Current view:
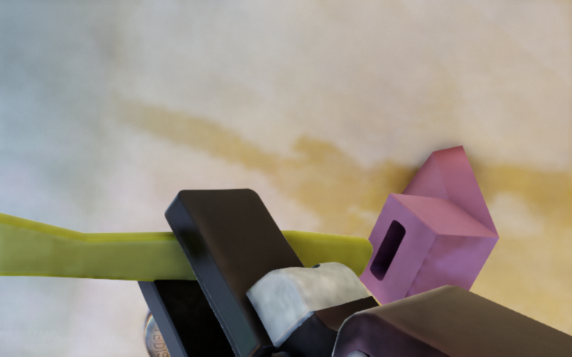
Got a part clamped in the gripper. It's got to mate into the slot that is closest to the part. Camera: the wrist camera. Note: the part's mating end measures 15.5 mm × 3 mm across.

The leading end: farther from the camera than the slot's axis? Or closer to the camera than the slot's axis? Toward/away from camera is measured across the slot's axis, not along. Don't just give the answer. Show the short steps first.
Leading end at x=366, y=261, slot at x=387, y=250
Gap along the axis ≈ 10.8 mm
Pushed straight in, it lands at x=393, y=261
Its miss has a component of 6.3 px closer to the camera
Scale that way ≈ 2.44 px/mm
Offset = 6.3 / 2.44 = 2.6 mm
Final answer: Closer

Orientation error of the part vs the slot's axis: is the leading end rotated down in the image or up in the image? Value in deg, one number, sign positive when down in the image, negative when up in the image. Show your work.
Leading end at x=366, y=261
50 mm back along its center line: x=212, y=256
If it were straight, that would be at x=203, y=258
The difference has a component of 3.2 px up in the image
At about 4.44 px/mm, that's 3.2 / 4.44 = 0.7 mm
Its back end leans asin(0.7 / 50) = 1° that way, so its leading end points down in the image
Final answer: 1

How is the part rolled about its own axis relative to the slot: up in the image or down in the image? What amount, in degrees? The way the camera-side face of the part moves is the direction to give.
1° up

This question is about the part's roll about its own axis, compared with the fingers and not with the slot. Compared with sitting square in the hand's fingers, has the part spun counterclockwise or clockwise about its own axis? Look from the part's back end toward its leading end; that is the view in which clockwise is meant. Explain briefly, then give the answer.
Across its leading end, its midline runs from x=357, y=277 to x=374, y=244
Square in the fingers, that would run from x=354, y=272 to x=378, y=248
So it's rolled about 19° counterclockwise
Final answer: Counterclockwise

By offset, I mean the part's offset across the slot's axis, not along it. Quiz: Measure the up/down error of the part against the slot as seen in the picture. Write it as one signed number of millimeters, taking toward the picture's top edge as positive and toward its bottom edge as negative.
-3.1 mm

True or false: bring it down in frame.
False

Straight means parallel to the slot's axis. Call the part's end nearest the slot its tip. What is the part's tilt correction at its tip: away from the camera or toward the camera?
The tip needs 5° toward the camera.

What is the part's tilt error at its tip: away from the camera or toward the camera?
The tip is off by 5° away from the camera.
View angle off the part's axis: 43°
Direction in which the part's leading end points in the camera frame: [0.78, 0.12, 0.61]
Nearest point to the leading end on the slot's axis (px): x=360, y=249
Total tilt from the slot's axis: 5°
